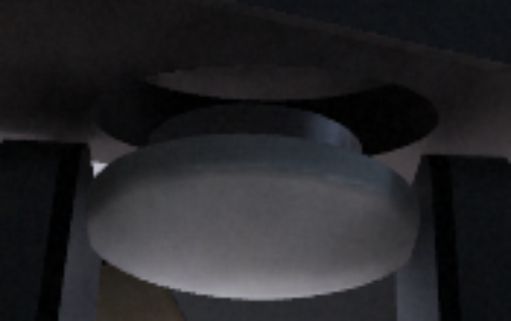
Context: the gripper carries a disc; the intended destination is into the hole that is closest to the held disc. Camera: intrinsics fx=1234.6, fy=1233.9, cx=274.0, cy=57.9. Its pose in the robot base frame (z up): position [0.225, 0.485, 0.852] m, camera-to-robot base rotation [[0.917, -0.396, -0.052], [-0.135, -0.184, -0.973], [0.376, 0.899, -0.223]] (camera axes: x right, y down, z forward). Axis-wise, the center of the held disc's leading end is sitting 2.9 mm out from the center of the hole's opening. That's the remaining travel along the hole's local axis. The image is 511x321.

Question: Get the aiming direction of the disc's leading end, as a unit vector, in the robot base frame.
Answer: [0.34, -0.33, -0.88]
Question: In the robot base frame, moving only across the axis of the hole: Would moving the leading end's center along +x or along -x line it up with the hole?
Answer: +x
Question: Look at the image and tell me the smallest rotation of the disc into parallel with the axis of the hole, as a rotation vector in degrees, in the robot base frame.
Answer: [10, -1, 4]
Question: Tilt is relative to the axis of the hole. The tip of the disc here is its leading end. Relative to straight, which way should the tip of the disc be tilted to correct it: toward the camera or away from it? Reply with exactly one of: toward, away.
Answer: toward
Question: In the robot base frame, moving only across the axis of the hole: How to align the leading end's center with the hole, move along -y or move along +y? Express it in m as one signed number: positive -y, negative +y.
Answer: 0.000
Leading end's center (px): (254, 154)
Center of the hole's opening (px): (265, 121)
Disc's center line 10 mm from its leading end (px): (250, 260)
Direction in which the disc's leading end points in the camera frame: [0.03, -0.86, 0.50]
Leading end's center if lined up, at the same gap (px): (264, 153)
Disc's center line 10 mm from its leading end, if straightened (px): (252, 266)
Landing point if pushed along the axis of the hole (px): (255, 123)
